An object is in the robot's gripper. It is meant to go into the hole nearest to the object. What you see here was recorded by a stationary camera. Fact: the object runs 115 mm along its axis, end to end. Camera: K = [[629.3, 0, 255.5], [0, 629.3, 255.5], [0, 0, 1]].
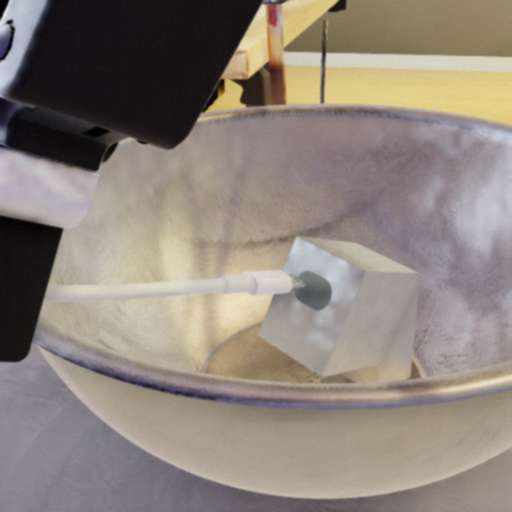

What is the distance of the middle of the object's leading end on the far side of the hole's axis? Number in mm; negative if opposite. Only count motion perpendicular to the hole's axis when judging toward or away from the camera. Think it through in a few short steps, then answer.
Leading end at (299, 280), hole at (312, 290)
Gap along the axis ≈ 0.6 mm
Pushed straight in, it lands at (300, 280)
Its miss has a component of 12.0 px farther from the camera
Scale that way ≈ 2.91 px/mm
Offset = 12.0 / 2.91 = 4.1 mm
Final answer: 4.1
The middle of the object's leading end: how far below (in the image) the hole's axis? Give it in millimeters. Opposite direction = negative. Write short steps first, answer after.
Leading end at (299, 280), hole at (312, 290)
Gap along the axis ≈ 0.6 mm
Pushed straight in, it lands at (300, 280)
Its miss has a component of 9.9 px up in the image
Scale that way ≈ 3.38 px/mm
Offset = 9.9 / 3.38 = 2.9 mm
Final answer: -2.9
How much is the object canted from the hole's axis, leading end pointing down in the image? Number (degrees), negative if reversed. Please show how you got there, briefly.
Leading end at (299, 280)
50 mm back along its center line: (151, 286)
If it were straight, that would be at (186, 278)
The difference has a component of 8.6 px down in the image
At about 4.18 px/mm, that's 8.6 / 4.18 = 2.1 mm
Its rear end leans asin(2.1 / 50) = 2° that way, so its leading end points up in the image
Final answer: -2
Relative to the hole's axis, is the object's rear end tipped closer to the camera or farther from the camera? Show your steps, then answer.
If it were straight, the object would be seen about 32° from end-on
It's seen about 47° from end-on
Its rear end leans 47 - 32 = 15° farther from the camera, so its leading end points closer to the camera
Final answer: farther
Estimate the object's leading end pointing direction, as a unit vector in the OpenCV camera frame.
[0.77, -0.01, 0.63]
